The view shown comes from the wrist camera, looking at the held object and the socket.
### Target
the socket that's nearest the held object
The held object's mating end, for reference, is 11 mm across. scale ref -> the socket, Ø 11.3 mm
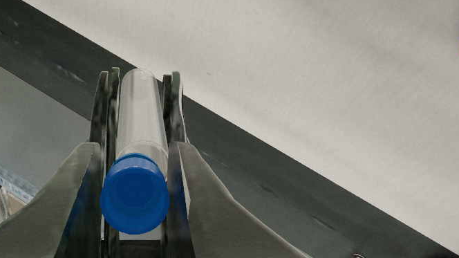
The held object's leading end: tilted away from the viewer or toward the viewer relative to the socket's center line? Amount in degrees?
Away, 6 degrees
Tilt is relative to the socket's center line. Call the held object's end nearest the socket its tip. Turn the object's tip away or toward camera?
toward
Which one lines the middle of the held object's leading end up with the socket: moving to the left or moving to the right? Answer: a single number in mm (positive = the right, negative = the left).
+1.8
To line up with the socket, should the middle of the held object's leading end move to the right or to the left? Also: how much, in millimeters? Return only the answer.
Right, 1.8 mm
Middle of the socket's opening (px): (143, 167)
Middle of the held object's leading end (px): (134, 176)
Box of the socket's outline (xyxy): [116, 142, 169, 191]
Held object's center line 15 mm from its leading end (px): (134, 198)
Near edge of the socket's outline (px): (142, 141)
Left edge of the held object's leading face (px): (108, 177)
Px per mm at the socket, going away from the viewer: 4.4
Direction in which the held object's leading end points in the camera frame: [-0.05, -0.13, 0.99]
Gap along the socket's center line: 4.6 mm
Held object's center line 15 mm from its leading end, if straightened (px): (135, 206)
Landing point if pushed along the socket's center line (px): (134, 168)
